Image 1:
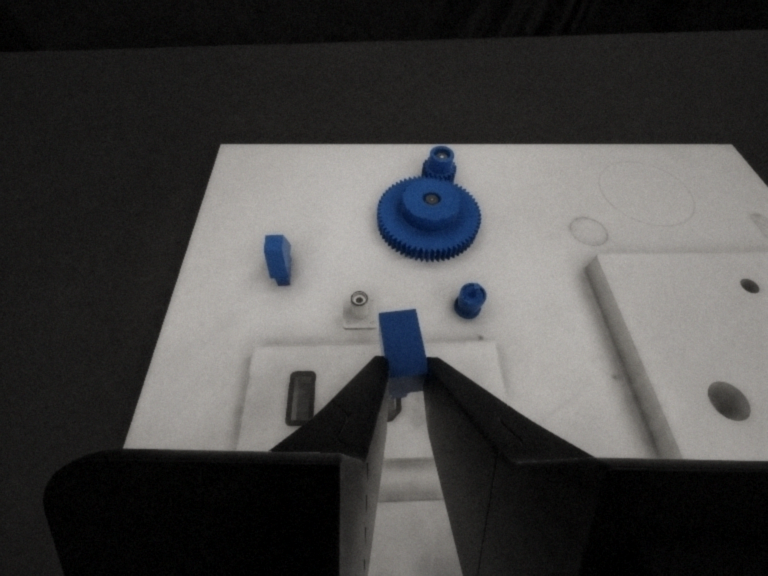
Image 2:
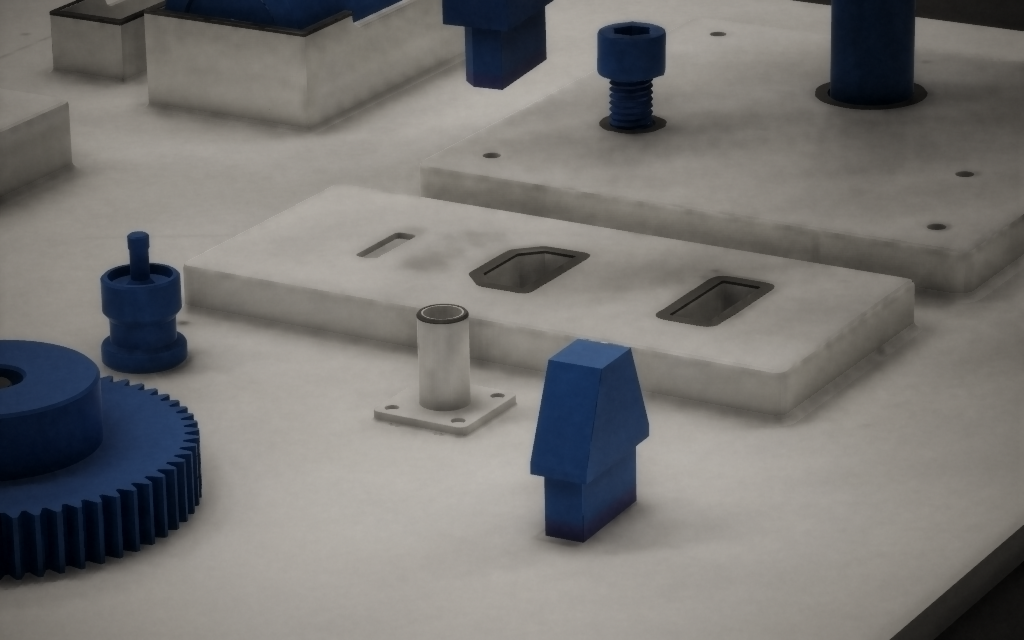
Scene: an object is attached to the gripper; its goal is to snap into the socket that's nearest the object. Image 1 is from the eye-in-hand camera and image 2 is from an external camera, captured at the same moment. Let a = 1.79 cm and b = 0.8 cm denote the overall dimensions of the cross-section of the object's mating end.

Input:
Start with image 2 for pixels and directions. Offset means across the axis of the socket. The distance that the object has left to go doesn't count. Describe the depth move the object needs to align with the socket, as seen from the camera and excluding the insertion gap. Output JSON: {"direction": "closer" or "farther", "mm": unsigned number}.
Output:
{"direction": "closer", "mm": 3.3}
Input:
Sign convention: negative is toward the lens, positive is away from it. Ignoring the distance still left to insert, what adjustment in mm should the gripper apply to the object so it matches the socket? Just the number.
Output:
-3.3
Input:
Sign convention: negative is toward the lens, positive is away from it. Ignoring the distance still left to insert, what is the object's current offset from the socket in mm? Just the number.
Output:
3.3
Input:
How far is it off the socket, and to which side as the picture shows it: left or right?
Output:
2.9 mm to the left
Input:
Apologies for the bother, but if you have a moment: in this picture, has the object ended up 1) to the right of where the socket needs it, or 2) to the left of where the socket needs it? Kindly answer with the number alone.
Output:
2
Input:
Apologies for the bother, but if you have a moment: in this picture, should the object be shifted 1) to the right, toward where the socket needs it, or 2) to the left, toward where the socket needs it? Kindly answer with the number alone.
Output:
1
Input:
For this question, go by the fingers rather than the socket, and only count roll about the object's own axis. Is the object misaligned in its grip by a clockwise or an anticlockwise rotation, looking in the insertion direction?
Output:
Anticlockwise
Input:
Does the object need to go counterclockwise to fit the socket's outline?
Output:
No
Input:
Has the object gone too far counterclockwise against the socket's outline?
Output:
Yes
